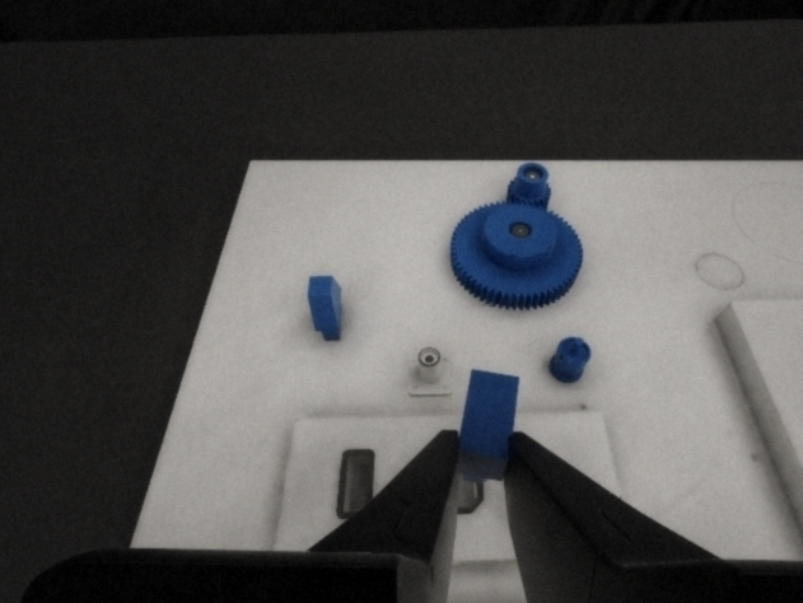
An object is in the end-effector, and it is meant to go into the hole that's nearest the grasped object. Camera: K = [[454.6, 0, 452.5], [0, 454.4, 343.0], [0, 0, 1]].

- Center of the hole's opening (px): (462, 479)
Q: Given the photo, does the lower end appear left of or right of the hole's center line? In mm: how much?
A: 4.4 mm right
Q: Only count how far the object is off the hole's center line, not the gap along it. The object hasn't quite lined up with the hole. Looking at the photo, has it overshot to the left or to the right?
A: It has overshot to the right.
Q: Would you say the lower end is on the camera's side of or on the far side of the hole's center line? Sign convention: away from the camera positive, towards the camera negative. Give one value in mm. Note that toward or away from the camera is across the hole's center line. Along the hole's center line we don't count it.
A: -0.3
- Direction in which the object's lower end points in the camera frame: [-0.01, 0.54, 0.84]
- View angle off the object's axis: 19.9°
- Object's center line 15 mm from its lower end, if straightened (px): (486, 433)
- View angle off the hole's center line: 15.1°
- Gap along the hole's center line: 33.8 mm
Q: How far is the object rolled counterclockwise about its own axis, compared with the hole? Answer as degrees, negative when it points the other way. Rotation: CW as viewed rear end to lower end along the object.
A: -13.8
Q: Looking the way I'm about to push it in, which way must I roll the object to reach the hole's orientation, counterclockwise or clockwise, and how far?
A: Counterclockwise, 13.8°.
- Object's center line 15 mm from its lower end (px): (486, 431)
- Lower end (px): (482, 451)
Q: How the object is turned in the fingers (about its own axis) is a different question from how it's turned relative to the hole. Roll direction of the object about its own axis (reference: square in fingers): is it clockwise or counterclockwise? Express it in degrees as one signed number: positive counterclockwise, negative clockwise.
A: -10.0
